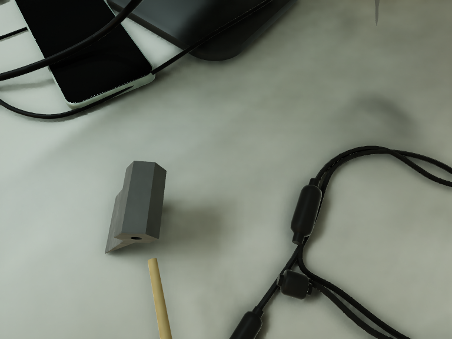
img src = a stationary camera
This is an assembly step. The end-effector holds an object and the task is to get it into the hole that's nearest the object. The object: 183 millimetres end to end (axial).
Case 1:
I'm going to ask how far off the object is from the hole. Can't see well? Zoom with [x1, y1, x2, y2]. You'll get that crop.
[120, 230, 220, 330]
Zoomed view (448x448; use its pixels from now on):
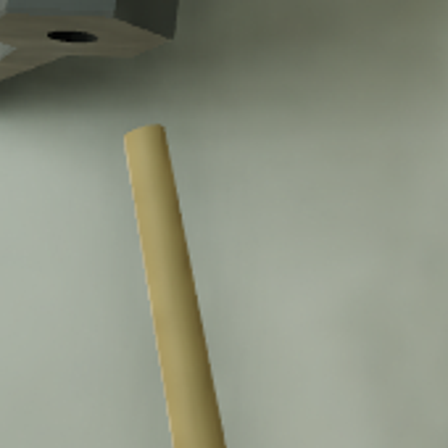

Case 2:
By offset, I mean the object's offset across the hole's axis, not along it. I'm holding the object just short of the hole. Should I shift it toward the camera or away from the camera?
I should shift it toward the camera.

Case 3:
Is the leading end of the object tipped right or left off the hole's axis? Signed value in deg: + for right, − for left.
-16

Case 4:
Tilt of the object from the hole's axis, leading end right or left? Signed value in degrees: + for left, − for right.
16

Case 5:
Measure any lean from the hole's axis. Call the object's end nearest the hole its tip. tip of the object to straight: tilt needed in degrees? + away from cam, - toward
-11°
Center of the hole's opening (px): (73,36)
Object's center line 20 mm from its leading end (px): (178,327)
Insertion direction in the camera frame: [0.00, -0.89, 0.46]
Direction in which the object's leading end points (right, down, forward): [-0.31, -0.79, 0.52]
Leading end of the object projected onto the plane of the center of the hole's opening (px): (154,47)
